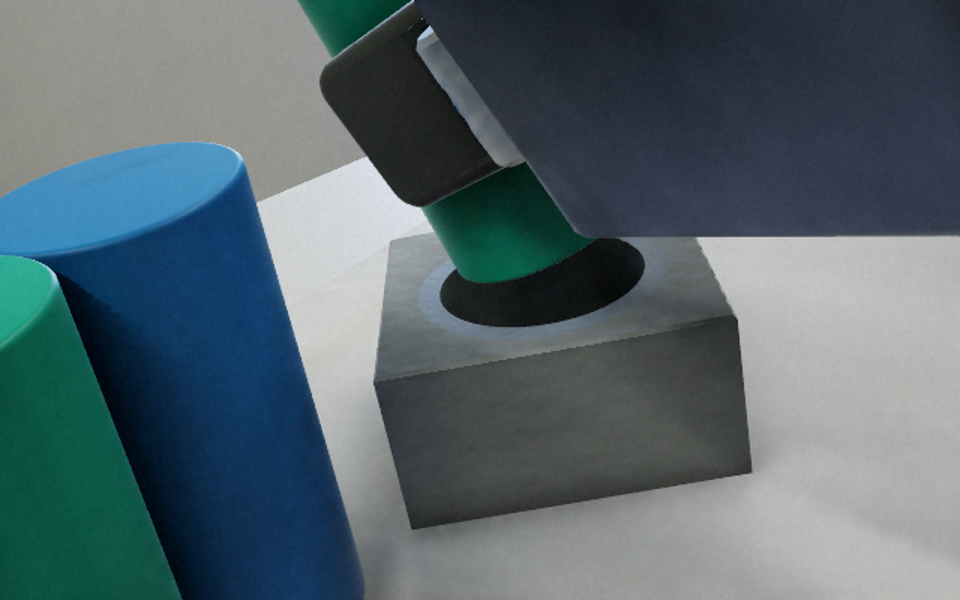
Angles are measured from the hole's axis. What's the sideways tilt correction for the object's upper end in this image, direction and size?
Right, 17°
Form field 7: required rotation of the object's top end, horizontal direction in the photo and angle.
Right, 17°
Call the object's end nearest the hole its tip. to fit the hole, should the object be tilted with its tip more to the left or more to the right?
left
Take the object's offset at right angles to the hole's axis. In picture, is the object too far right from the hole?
Yes
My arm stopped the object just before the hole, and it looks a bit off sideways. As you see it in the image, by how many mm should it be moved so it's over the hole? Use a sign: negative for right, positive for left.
+2 mm
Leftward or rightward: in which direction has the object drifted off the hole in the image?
Rightward
